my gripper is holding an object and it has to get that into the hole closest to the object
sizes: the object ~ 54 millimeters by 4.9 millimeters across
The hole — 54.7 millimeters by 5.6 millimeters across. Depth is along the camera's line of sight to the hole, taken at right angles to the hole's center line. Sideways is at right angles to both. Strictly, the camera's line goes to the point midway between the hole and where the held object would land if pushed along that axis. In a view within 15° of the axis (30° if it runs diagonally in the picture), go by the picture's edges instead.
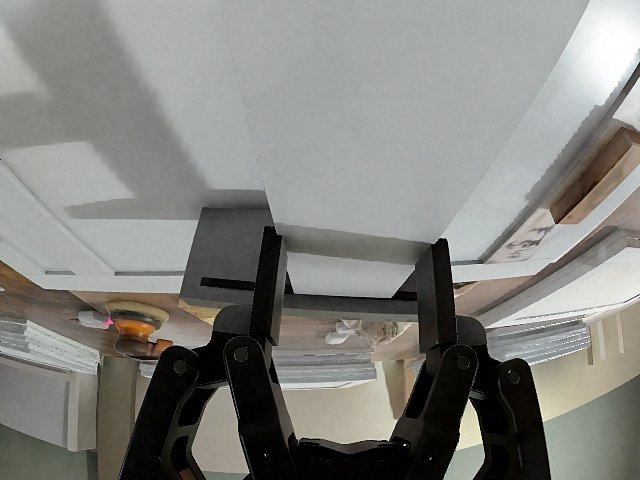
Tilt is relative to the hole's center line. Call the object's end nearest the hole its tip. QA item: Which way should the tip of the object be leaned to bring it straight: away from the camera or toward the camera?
The tip should be leaned 4° toward the camera.

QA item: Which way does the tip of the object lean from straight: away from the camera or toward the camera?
The tip leans 4° away from the camera.

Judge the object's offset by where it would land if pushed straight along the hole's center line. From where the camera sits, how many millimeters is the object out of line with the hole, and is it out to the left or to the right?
20 mm, to the left
